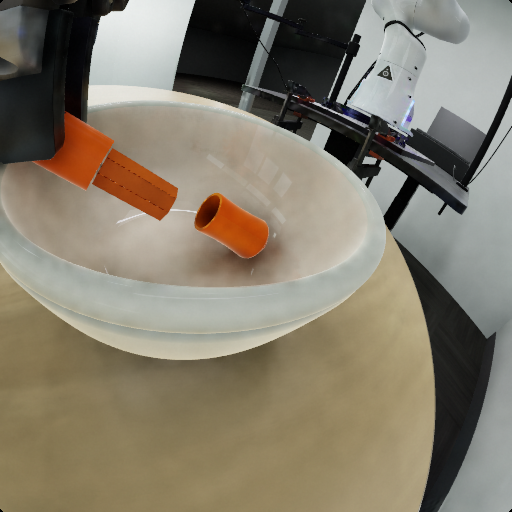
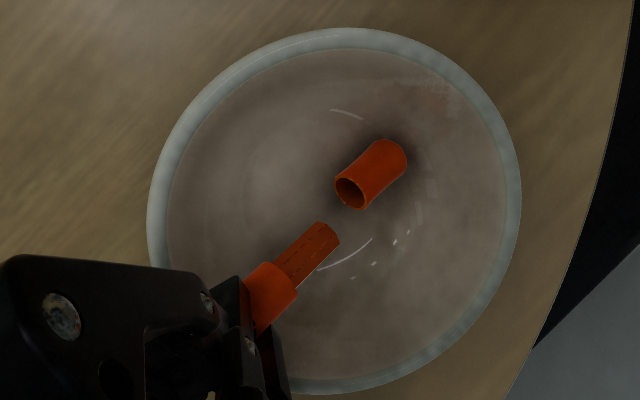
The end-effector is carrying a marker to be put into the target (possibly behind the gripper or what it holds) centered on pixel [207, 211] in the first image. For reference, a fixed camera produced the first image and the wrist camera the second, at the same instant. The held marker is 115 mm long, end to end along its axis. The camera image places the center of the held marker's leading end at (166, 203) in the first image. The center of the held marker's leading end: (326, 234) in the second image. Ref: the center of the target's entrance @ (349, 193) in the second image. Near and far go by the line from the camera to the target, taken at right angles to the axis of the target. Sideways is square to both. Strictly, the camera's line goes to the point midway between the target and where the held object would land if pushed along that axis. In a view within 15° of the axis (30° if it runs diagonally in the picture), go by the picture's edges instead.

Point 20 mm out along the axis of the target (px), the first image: (166, 186)
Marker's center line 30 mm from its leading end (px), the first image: (92, 160)
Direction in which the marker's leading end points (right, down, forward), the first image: [0.65, 0.37, 0.66]
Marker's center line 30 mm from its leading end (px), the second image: (273, 285)
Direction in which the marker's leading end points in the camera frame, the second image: [0.64, -0.57, 0.51]
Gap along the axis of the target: 18.1 mm
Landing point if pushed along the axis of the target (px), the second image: (354, 208)
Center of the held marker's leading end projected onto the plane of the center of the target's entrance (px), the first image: (206, 226)

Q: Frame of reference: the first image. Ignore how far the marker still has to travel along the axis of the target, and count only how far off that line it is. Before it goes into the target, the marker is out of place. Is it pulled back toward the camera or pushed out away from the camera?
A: Pulled back

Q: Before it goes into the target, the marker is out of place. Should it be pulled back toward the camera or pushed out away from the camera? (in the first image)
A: Pushed out
